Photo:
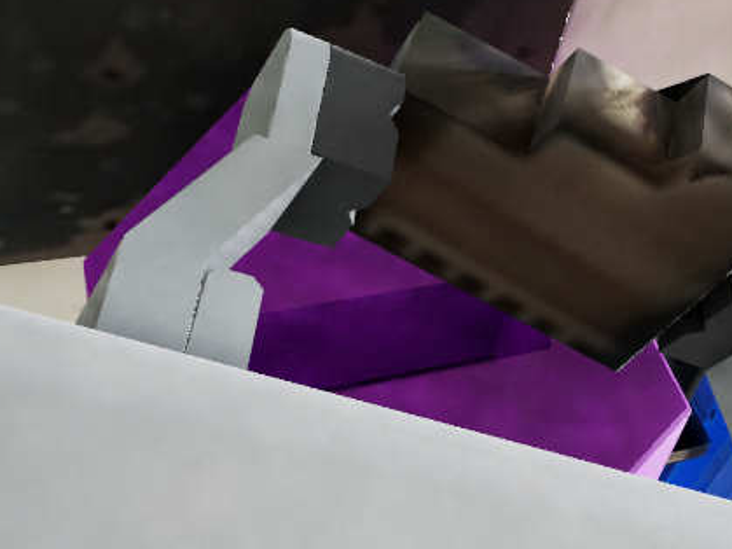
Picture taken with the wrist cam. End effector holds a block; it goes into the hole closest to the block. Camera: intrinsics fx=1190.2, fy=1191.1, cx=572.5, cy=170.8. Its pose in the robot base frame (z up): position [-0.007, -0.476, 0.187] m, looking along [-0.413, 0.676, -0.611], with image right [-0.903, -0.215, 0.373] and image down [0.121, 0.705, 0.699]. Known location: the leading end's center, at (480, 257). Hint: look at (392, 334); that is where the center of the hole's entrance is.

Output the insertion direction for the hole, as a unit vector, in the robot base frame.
[0.00, 1.00, 0.00]

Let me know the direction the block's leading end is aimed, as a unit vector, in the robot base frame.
[0.29, 0.95, -0.14]

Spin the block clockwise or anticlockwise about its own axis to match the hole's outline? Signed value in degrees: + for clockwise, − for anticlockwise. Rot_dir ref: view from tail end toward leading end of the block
-31.6

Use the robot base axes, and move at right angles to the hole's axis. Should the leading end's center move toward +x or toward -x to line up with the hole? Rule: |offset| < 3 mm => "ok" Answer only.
+x

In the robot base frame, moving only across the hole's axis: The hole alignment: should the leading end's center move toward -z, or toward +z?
-z

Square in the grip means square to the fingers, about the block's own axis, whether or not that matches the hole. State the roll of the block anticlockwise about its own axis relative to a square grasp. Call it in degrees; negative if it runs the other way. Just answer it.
-12.7

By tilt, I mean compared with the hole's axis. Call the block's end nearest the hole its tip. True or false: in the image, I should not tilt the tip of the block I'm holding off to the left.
True

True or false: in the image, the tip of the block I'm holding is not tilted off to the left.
False

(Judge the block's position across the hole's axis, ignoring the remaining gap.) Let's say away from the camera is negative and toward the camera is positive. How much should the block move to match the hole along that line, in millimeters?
-6 mm
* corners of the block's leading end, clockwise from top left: (343, 138), (629, 294), (616, 376), (307, 213)
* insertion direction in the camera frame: [-0.22, 0.71, 0.68]
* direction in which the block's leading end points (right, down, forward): [-0.52, 0.60, 0.61]
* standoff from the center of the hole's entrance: 29 mm
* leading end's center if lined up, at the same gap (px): (414, 210)
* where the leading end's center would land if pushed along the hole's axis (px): (450, 378)
